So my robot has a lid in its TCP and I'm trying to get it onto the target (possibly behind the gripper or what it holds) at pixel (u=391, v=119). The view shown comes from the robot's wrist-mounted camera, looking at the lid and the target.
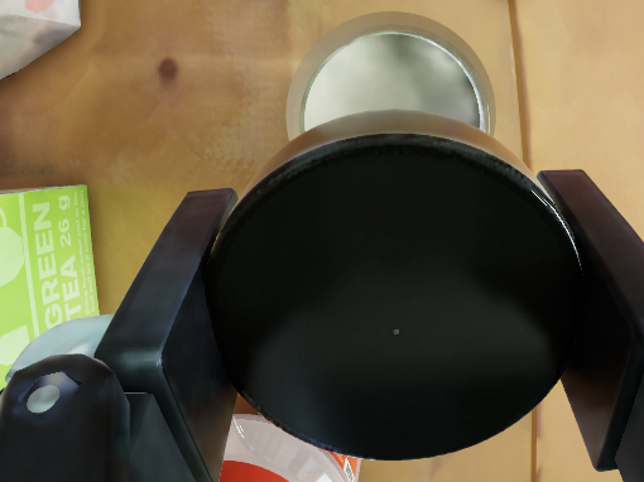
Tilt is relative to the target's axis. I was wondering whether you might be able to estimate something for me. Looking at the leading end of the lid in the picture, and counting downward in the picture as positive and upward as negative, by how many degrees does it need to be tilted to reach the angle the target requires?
+19°

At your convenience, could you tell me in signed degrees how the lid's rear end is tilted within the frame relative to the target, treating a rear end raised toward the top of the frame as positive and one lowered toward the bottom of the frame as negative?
-19°

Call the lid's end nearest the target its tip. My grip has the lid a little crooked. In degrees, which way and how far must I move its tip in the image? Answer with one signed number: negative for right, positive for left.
-2°

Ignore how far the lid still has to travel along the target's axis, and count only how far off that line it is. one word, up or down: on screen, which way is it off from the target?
down

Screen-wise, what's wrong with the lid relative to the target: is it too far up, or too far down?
It's too far down on the screen.

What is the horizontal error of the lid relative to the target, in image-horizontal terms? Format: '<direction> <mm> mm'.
right 1.3 mm

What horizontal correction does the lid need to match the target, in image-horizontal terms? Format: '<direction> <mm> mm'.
left 1.3 mm

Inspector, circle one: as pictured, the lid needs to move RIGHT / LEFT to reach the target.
Left
